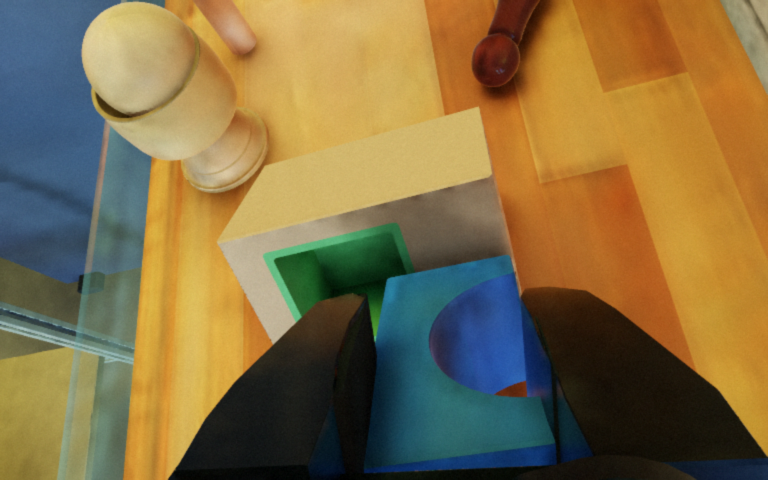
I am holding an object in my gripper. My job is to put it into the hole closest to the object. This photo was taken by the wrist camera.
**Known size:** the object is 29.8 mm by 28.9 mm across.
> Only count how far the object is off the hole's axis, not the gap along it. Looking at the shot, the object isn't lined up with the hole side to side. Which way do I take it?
Left

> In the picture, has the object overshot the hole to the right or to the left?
It has overshot to the right.

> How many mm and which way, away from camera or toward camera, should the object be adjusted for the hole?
1.0 mm toward the camera.

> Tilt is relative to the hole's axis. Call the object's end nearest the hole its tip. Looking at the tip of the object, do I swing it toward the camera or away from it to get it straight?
Toward

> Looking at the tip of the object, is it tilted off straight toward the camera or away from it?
Away

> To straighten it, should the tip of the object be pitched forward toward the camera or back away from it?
The tip should be pitched forward toward the camera.

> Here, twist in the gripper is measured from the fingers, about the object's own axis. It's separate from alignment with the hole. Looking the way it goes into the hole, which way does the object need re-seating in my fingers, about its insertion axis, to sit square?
Clockwise

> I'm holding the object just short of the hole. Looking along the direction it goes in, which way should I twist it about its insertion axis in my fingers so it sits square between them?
Clockwise

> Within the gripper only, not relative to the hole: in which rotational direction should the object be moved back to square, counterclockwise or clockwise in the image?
Clockwise

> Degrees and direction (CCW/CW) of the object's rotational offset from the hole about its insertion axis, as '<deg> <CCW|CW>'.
2 CW
